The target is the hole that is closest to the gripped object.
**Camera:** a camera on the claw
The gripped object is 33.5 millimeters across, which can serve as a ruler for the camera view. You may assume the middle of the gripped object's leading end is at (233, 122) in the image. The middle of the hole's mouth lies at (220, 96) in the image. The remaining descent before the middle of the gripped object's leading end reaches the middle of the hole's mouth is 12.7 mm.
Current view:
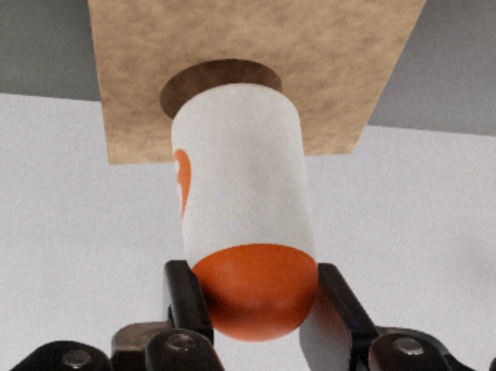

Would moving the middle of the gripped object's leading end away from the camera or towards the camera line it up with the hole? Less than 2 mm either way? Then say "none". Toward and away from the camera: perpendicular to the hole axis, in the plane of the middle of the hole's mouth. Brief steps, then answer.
Leading end at (233, 122), hole at (220, 96)
Gap along the axis ≈ 12.7 mm
Pushed straight in, it lands at (228, 83)
Its miss has a component of 11.9 px towards the camera
Scale that way ≈ 2.03 px/mm
Offset = 11.9 / 2.03 = 5.9 mm
Answer: Away
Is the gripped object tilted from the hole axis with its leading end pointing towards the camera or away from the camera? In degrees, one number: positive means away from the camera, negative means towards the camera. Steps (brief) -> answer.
Leading end at (233, 122)
50 mm back along its center line: (254, 290)
If it were straight, that would be at (255, 302)
The difference has a component of 10.2 px towards the camera
At about 1.35 px/mm, that's 10.2 / 1.35 = 7.6 mm
Its tail end leans asin(7.6 / 50) = 9° that way, so its leading end points away from the camera
Answer: 9
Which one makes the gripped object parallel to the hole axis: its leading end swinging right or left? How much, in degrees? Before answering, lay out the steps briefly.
Leading end at (233, 122)
50 mm back along its center line: (254, 290)
If it were straight, that would be at (255, 302)
The difference has a component of 0.1 px right
At about 4.43 px/mm, that's 0.1 / 4.43 = 0.0 mm
Its tail end leans asin(0.0 / 50) = 0° that way
Answer: 0°
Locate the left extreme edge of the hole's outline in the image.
(160, 104)
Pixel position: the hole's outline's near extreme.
(215, 59)
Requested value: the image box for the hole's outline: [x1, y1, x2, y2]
[159, 59, 282, 128]
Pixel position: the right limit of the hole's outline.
(282, 88)
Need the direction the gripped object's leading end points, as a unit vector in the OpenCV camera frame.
[0.01, -0.81, 0.59]
